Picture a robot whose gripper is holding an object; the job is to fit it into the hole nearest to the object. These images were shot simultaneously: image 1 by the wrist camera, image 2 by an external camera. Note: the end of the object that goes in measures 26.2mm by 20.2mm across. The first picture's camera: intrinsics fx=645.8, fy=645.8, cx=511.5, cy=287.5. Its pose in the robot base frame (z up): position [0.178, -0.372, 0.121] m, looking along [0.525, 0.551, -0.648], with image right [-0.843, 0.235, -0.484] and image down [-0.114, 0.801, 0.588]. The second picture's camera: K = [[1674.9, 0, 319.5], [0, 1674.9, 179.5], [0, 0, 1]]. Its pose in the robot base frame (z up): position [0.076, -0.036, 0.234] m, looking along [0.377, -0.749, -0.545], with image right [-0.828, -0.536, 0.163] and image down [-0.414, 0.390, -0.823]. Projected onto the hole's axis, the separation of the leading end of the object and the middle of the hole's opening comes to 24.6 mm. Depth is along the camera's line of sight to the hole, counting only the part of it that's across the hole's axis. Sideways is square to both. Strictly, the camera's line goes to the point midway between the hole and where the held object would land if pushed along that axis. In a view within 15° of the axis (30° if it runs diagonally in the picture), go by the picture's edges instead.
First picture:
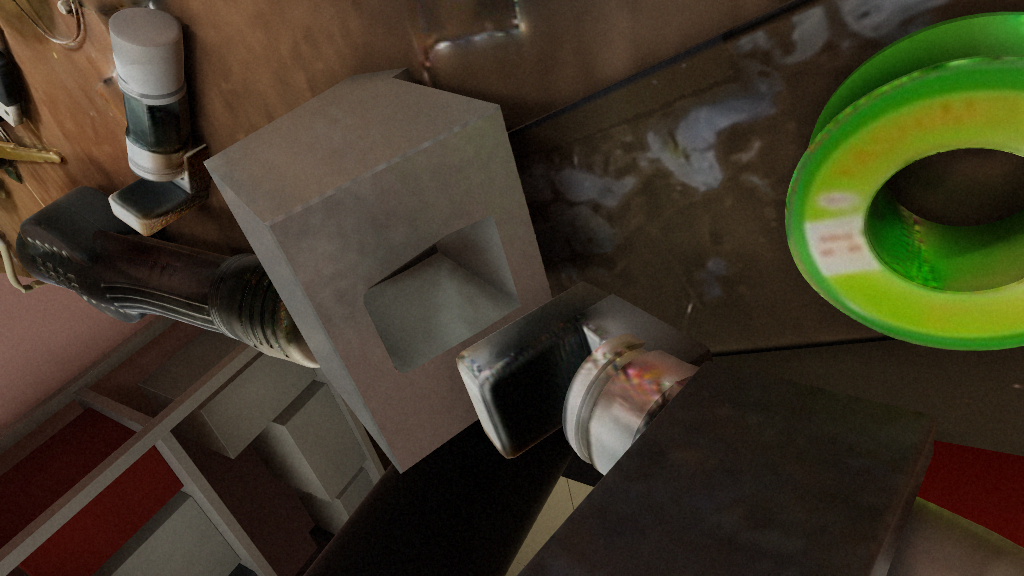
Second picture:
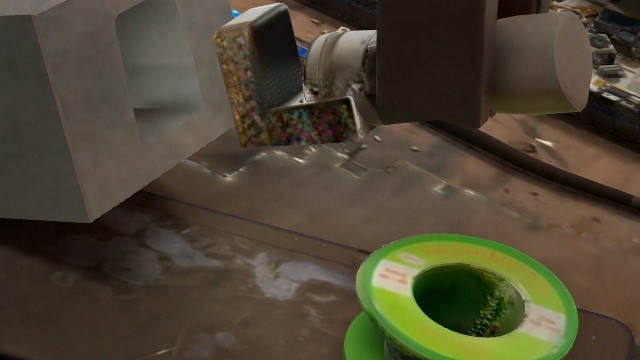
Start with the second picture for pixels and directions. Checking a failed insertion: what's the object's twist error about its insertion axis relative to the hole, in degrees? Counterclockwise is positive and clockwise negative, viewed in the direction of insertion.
-1.9°
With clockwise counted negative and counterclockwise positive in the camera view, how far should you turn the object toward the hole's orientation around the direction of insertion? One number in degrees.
+1.9°
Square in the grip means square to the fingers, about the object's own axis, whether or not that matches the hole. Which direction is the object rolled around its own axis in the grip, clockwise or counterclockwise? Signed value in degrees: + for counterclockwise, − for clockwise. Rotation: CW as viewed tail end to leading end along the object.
-0.7
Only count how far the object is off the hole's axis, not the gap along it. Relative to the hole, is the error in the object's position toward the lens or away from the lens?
Toward the lens
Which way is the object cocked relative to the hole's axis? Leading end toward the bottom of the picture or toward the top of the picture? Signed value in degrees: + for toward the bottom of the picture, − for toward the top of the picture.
4.4
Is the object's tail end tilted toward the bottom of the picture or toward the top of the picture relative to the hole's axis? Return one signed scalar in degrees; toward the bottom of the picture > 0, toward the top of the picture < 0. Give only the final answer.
-4.4
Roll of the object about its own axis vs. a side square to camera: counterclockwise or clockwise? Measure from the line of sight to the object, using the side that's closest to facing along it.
Counterclockwise
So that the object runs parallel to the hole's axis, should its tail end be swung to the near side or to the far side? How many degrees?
Near side, 3.7°
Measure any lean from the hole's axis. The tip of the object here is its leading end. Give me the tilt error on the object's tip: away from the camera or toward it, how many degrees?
Toward the camera, 3.7°
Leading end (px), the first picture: (530, 357)
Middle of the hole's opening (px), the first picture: (446, 297)
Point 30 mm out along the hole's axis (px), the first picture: (537, 364)
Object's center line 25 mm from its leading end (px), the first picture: (624, 427)
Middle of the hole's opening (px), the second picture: (159, 65)
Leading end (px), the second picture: (242, 76)
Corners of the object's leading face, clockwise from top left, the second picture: (204, 32), (248, 7), (277, 118), (235, 148)
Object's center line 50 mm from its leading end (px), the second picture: (453, 56)
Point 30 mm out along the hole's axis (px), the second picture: (268, 63)
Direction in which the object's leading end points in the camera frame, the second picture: [-0.85, 0.05, 0.52]
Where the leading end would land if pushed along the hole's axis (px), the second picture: (153, 77)
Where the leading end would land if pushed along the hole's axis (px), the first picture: (457, 303)
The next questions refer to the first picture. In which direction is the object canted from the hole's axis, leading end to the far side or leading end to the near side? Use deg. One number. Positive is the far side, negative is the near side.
5.7
